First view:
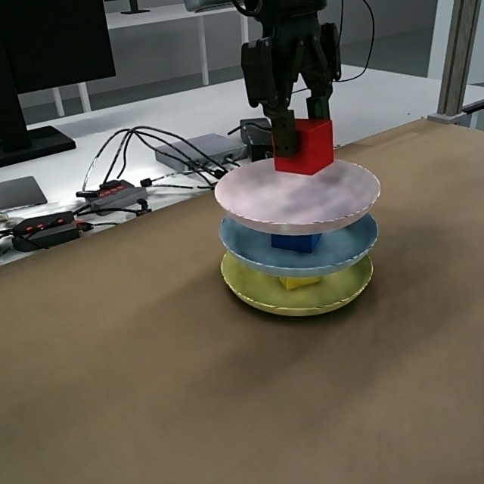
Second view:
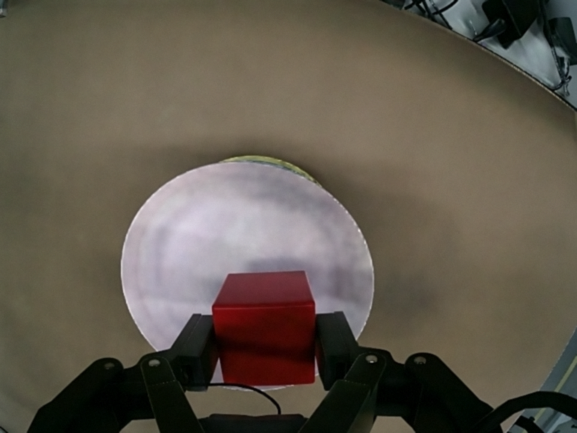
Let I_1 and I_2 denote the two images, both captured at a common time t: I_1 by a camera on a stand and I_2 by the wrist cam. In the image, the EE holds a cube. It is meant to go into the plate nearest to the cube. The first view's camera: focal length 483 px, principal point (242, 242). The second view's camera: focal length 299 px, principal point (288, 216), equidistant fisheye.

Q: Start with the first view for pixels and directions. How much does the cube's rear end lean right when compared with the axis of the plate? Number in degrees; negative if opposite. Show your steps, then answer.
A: Leading end at (304, 167)
30 mm back along its center line: (302, 141)
If it were straight, that would be at (304, 142)
The difference has a component of 2.1 px left
At about 0.9 px/mm, that's 2.1 / 0.9 = 2.3 mm
Its rear end leans asin(2.3 / 30) = 4° that way, so its leading end points right
=> -4
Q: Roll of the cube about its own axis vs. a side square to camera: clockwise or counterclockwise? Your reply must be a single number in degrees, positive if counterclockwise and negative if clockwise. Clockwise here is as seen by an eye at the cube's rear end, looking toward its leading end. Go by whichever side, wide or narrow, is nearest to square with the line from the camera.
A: -33
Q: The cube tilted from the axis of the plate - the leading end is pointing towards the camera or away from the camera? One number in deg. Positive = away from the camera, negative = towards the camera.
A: -4
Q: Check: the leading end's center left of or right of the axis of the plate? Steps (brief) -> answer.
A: Leading end at (304, 167), plate at (295, 185)
Gap along the axis ≈ 15.8 mm
Pushed straight in, it lands at (304, 180)
Its miss has a component of 9.0 px right
Scale that way ≈ 0.88 px/mm
Offset = 9.0 / 0.88 = 10.2 mm
=> right
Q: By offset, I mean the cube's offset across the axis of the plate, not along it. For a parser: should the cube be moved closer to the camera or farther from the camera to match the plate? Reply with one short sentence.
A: It should be moved closer to the camera.
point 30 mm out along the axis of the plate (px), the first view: (295, 160)
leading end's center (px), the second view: (268, 307)
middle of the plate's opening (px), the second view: (241, 296)
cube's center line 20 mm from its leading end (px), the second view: (267, 321)
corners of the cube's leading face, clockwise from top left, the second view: (227, 272), (305, 269), (306, 338), (234, 341)
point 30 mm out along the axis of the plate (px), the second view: (235, 320)
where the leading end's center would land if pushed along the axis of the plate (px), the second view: (269, 295)
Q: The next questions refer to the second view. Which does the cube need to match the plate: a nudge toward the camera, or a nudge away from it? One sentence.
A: It needs a nudge away from the camera.
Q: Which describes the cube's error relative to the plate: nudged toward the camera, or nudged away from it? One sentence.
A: It's nudged toward the camera.
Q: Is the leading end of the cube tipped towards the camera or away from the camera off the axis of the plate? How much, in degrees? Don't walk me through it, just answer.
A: 6 degrees away
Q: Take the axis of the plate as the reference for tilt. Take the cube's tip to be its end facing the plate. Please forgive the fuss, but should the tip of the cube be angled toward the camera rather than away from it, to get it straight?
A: Yes
